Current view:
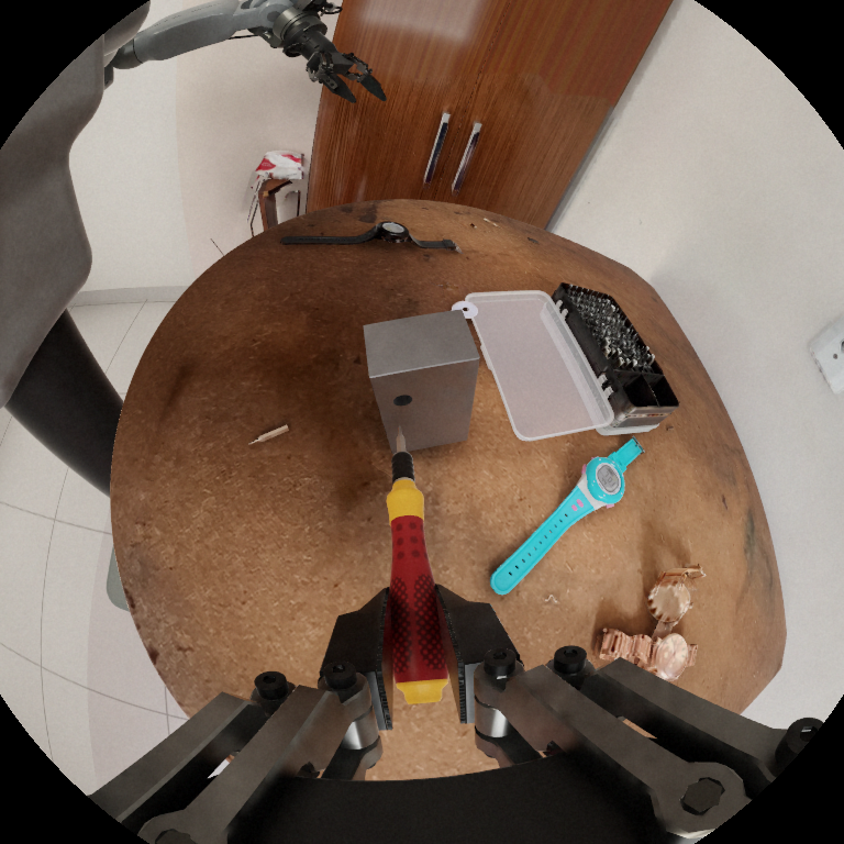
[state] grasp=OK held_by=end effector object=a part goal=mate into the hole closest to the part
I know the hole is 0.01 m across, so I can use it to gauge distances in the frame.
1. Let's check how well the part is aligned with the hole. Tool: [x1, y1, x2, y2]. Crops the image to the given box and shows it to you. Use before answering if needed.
[330, 380, 450, 500]
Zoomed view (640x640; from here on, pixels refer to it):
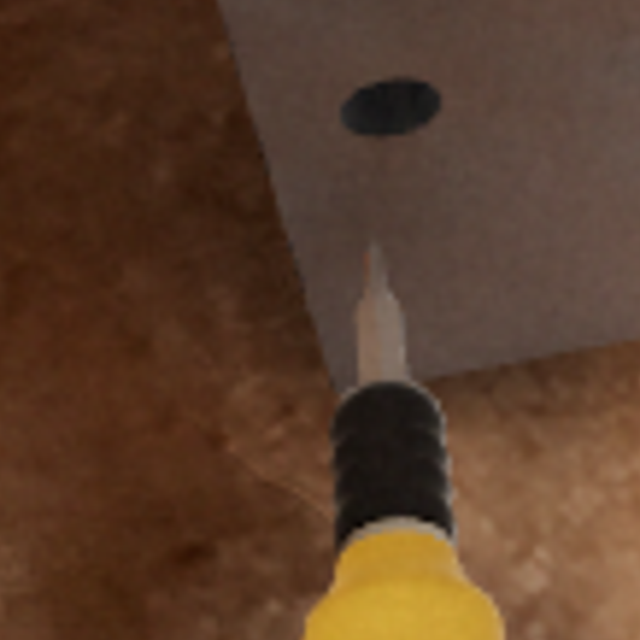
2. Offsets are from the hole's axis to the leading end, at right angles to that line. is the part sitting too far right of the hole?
no
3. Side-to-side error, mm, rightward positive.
-3.9 mm
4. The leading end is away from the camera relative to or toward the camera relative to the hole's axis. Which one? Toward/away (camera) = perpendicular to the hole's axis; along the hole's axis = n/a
Away
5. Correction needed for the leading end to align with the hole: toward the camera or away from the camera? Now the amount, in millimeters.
3.2 mm toward
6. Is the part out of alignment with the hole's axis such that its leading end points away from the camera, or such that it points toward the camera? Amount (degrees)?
16.0° away
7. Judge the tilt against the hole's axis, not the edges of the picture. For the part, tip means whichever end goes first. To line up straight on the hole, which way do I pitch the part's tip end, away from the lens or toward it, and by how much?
Toward the lens, 16.0°
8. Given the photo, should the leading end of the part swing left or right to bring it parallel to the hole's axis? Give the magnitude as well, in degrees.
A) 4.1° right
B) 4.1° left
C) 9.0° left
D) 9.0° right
B
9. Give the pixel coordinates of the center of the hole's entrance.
(391, 108)
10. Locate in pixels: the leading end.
(373, 243)
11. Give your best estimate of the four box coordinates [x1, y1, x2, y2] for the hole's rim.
[339, 78, 442, 137]
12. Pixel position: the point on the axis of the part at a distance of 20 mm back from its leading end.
(385, 408)
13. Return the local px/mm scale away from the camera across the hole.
5.7
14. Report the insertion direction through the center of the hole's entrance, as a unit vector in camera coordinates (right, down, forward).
[-0.18, -0.86, 0.48]
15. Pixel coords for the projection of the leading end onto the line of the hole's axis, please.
(411, 219)
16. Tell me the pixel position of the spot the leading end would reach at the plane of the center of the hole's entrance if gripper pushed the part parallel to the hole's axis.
(354, 133)
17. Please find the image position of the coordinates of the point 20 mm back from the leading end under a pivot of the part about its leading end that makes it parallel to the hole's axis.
(408, 438)
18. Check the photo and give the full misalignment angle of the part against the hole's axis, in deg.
16.5
